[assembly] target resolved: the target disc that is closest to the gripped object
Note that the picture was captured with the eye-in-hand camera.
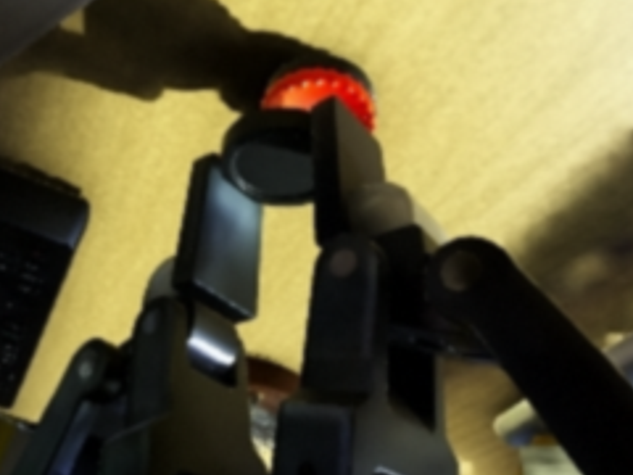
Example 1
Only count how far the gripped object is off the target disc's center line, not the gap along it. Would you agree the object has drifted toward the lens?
Yes

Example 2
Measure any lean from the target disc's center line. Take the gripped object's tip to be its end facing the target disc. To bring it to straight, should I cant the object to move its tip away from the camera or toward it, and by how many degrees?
Tip away from the camera, 7.8°

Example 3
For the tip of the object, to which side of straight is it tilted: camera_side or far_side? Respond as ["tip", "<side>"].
["tip", "camera_side"]

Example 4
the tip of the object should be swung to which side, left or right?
right

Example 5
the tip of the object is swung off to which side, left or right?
left
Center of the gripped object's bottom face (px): (283, 150)
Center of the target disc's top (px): (315, 127)
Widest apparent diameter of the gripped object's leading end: 126 px
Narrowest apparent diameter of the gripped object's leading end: 81 px
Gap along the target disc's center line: 13.5 mm
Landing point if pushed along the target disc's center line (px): (286, 117)
